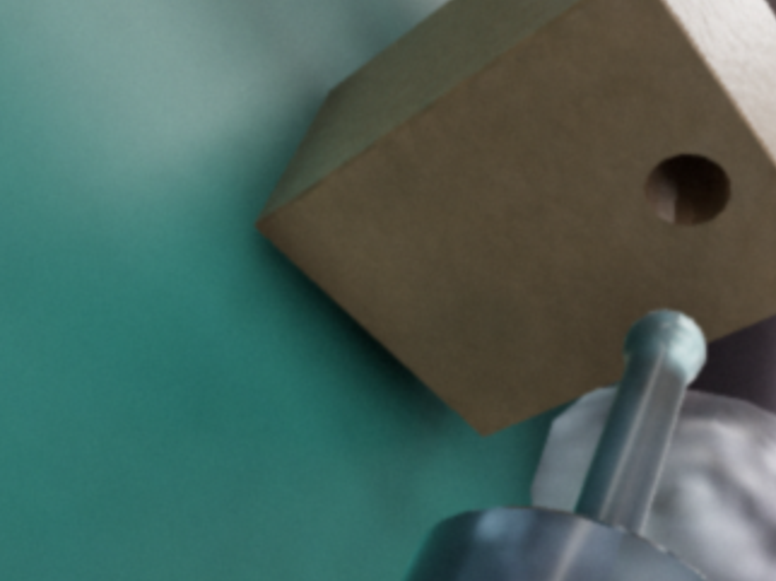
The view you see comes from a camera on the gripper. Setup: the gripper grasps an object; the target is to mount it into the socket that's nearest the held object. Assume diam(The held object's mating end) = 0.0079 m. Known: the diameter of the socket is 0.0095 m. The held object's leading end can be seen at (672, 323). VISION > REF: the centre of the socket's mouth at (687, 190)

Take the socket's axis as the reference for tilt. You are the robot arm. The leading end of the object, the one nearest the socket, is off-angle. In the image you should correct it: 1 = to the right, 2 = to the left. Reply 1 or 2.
2
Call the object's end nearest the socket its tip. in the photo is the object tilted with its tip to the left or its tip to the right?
right
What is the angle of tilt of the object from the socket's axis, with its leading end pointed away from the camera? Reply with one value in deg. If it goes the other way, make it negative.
-1.9
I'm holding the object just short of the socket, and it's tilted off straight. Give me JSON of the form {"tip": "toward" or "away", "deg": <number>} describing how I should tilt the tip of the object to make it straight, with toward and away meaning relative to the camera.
{"tip": "away", "deg": 1.9}
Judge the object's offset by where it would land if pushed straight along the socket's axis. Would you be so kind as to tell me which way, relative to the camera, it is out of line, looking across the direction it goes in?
Away from the camera
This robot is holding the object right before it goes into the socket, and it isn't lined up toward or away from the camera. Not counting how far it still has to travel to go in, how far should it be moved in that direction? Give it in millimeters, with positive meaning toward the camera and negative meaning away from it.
+0.9 mm
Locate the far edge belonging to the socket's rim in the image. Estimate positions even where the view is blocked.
(684, 225)
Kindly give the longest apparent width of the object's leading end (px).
65 px
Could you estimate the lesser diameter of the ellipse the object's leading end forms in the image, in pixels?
46 px
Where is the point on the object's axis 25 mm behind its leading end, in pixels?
(604, 530)
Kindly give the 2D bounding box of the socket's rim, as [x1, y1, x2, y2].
[645, 154, 730, 225]
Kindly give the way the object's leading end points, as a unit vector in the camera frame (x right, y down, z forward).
[0.32, -0.72, 0.62]
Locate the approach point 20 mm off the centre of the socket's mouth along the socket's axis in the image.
(676, 311)
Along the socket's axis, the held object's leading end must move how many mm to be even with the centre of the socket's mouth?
20.9 mm
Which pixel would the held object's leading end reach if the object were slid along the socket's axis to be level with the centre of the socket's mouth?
(685, 197)
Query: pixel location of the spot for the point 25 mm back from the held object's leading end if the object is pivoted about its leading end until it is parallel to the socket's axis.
(652, 532)
